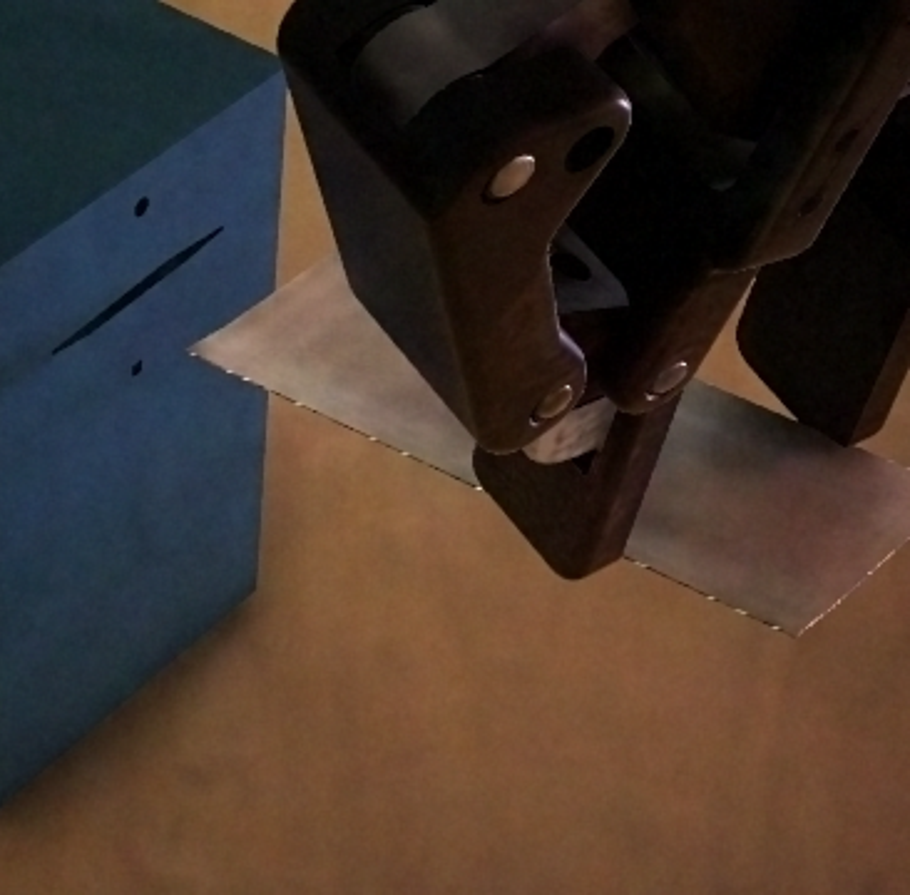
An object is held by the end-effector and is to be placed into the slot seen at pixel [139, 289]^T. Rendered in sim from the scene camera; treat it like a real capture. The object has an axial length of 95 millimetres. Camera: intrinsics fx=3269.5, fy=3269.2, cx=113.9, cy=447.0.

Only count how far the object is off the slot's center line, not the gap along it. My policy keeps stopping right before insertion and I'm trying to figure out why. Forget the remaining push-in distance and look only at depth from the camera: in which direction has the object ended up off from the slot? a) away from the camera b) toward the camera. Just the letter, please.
a
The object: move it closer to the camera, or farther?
Closer
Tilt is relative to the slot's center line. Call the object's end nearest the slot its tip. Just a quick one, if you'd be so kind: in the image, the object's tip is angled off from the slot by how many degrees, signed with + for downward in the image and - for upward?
+2°
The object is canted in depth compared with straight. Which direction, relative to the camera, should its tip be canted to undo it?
Toward the camera
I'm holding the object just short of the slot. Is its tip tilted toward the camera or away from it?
Away from the camera.
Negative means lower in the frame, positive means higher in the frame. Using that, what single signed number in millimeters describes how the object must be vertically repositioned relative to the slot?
-7.8 mm
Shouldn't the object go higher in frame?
No
